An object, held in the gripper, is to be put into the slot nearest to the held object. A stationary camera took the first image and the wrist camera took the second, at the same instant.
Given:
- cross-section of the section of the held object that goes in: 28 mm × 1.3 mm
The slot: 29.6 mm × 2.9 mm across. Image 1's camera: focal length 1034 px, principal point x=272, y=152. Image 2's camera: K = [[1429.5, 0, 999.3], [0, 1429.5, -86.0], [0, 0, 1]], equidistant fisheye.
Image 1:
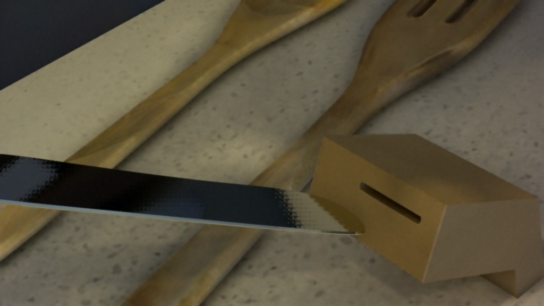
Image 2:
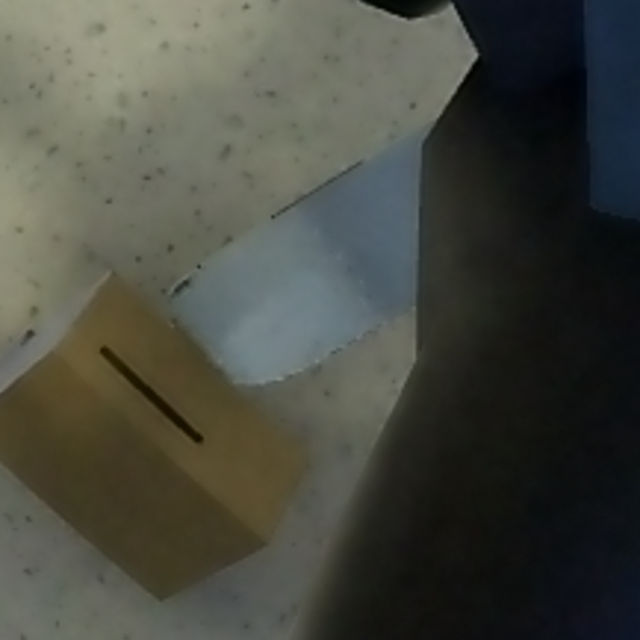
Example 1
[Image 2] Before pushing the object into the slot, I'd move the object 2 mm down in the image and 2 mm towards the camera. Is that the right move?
Not yet. Swing the object's back end 7° away from the camera, pivoting on its leading end. Turn it 4° counterclockwise, as seen from its back end. Then make that move, and guide it straight in.
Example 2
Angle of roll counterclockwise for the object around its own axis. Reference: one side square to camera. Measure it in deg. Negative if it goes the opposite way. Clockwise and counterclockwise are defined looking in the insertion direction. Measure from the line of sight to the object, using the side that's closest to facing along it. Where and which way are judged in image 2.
+14
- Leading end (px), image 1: x=353, y=215
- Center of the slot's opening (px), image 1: x=389, y=202
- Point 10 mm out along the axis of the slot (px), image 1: x=368, y=204
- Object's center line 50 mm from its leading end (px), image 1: x=237, y=206
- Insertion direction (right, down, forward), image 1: [0.76, -0.02, 0.65]
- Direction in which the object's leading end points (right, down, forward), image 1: [0.72, 0.09, 0.68]
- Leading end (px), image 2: x=193, y=353
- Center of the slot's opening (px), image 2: x=152, y=396
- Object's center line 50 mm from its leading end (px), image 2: x=319, y=272
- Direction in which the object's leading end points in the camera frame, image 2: [-0.81, 0.48, 0.34]
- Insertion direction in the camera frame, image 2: [-0.82, 0.53, 0.22]
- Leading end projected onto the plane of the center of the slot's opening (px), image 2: x=152, y=382
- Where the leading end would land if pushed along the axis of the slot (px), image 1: x=390, y=212
